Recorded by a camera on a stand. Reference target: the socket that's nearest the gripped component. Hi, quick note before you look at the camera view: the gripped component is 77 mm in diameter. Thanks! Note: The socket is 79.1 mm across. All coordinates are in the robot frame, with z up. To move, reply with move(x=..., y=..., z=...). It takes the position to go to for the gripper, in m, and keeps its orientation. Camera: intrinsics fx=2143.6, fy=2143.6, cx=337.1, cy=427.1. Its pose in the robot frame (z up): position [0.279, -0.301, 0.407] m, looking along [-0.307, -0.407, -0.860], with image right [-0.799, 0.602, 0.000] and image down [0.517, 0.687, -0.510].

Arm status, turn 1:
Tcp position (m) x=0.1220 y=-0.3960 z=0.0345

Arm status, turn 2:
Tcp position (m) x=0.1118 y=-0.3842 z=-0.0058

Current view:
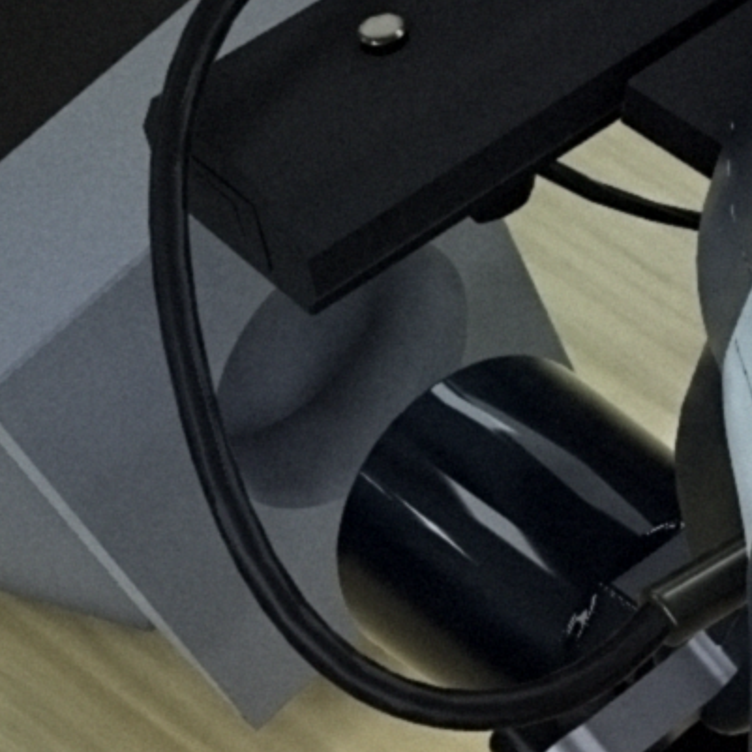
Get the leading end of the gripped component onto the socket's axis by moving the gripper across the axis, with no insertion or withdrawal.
move(x=0.1033, y=-0.3825, z=-0.0114)
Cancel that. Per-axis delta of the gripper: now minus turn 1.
x=-0.0102 y=0.0118 z=-0.0403
